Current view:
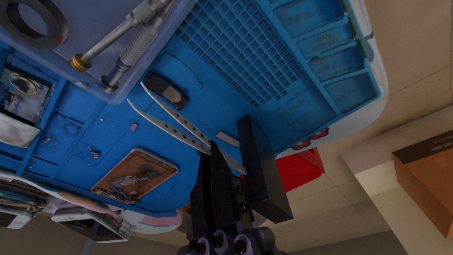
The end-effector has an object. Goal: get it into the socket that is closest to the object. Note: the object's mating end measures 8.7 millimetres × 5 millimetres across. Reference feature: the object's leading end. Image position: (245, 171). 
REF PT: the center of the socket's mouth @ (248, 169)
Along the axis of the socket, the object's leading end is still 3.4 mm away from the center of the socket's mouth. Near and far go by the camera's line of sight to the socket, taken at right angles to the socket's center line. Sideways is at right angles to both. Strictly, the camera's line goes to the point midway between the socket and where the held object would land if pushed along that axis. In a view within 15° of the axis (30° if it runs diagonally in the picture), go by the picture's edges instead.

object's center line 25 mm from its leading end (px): (227, 159)
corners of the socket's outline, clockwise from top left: (245, 166), (250, 163), (252, 172), (246, 174)
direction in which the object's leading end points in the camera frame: [0.67, 0.55, 0.50]
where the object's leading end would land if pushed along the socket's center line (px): (247, 173)
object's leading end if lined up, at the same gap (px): (246, 167)
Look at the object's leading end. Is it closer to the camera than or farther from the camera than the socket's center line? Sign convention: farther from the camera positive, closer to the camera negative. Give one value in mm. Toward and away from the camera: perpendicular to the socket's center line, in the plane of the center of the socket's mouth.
-1.9
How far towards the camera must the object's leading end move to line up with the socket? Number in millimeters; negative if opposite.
-1.9
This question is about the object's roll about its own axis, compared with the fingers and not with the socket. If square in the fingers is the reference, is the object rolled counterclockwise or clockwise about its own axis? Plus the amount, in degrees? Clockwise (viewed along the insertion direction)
Hard to tell from this view: somewhere between 6° clockwise and 27° counterclockwise. A closer look or another angle would help.
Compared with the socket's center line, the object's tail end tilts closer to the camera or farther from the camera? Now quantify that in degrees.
5° farther
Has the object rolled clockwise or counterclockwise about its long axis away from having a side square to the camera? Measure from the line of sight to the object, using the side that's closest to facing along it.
clockwise
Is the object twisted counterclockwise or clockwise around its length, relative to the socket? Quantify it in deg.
Unclear from this view: somewhere between 5° counterclockwise and 38° counterclockwise. A closer look or another angle would help.
